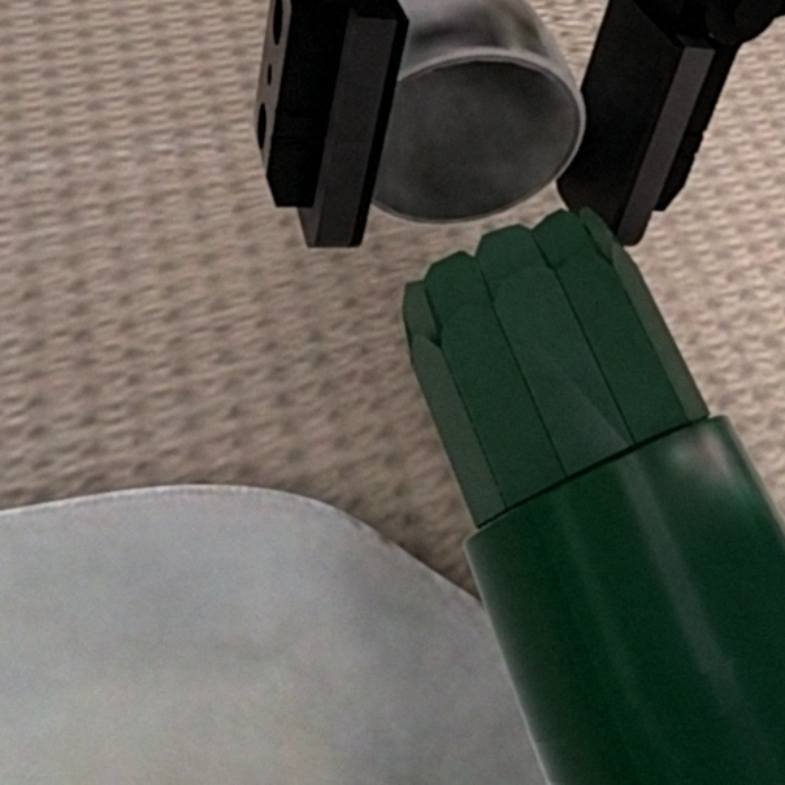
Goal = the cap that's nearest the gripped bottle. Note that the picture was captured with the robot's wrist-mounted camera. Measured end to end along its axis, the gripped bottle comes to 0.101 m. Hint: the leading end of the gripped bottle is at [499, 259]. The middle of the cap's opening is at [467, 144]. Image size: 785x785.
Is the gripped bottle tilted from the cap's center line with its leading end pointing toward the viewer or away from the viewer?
toward
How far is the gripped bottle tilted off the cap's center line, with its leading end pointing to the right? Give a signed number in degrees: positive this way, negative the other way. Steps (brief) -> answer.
Leading end at [499, 259]
50 mm back along its center line: [662, 625]
If it were straight, that would be at [610, 625]
The difference has a component of 52.4 px to the right
At about 8.86 px/mm, that's 52.4 / 8.86 = 5.9 mm
Its back end leans asin(5.9 / 50) = 7° that way, so its leading end points to the left
Answer: -7
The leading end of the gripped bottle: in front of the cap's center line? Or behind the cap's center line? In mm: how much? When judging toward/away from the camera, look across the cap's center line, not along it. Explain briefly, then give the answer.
Leading end at [499, 259], cap at [467, 144]
Gap along the axis ≈ 24.9 mm
Pushed straight in, it lands at [461, 133]
Its miss has a component of 12.2 px toward the viewer
Scale that way ≈ 4.44 px/mm
Offset = 12.2 / 4.44 = 2.7 mm
Answer: 2.7 mm in front
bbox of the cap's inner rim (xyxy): [355, 60, 572, 218]
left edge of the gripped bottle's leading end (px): [397, 305]
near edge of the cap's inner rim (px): [443, 66]
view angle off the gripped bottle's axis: 75 deg
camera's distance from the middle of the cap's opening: 16.5 cm
